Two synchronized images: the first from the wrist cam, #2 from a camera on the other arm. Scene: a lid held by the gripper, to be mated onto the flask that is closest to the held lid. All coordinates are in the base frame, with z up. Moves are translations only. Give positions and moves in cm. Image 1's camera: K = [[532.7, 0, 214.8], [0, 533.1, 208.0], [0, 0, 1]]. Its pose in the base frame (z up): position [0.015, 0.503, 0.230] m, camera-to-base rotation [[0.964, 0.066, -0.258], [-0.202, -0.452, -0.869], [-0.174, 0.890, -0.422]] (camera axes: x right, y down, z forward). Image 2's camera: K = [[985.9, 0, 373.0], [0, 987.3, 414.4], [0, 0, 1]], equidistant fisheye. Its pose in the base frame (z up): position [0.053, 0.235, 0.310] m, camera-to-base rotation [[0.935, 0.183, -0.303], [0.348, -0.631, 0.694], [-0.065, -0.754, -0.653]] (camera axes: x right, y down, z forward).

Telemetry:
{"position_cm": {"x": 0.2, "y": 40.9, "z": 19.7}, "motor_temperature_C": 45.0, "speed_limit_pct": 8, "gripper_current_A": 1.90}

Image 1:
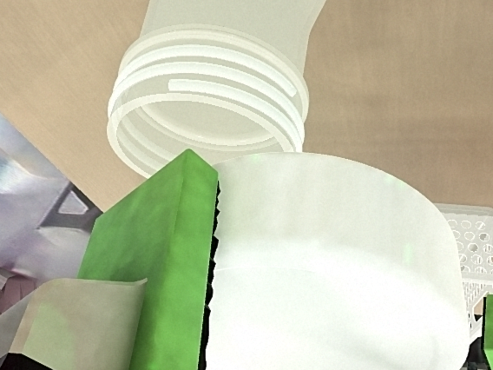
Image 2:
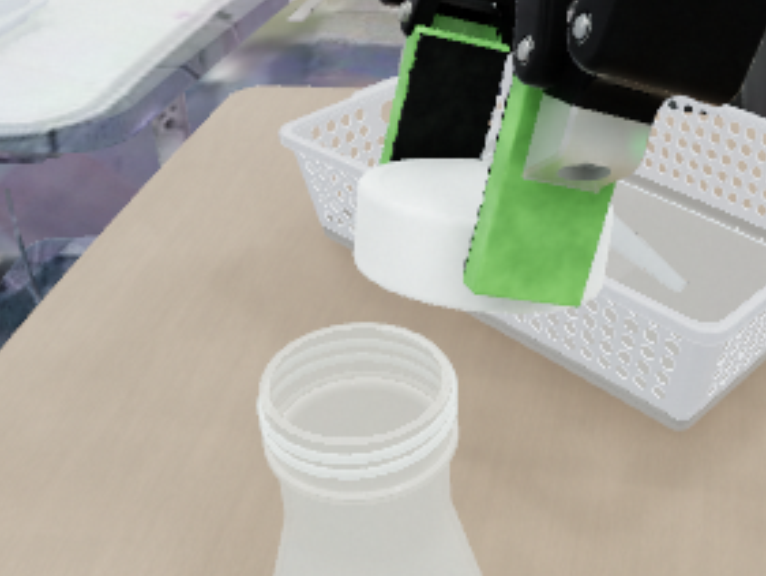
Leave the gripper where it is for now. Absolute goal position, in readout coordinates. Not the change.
{"x": 0.2, "y": 40.9, "z": 19.7}
